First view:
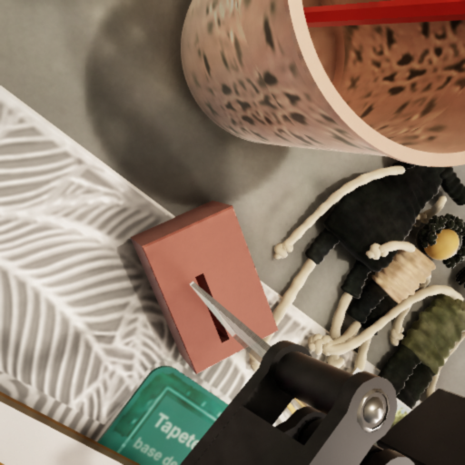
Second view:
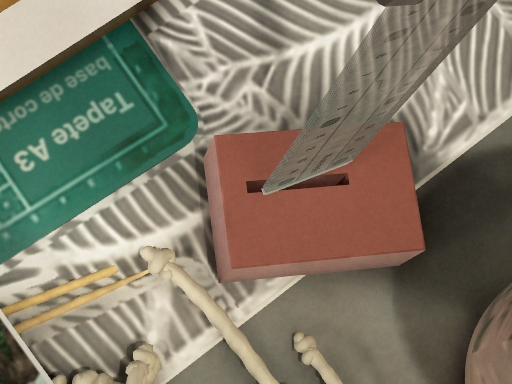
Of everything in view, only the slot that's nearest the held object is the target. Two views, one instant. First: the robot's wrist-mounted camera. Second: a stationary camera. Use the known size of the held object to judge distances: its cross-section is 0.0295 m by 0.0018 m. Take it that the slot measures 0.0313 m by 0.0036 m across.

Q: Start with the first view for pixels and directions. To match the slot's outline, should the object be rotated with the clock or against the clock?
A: with
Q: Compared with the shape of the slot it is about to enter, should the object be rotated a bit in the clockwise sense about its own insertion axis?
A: Yes
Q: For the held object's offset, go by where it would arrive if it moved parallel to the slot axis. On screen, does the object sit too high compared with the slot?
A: Yes
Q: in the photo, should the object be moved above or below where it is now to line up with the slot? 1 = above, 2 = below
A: 2
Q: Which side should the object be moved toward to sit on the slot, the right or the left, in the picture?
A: right
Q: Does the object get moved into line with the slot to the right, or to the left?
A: right
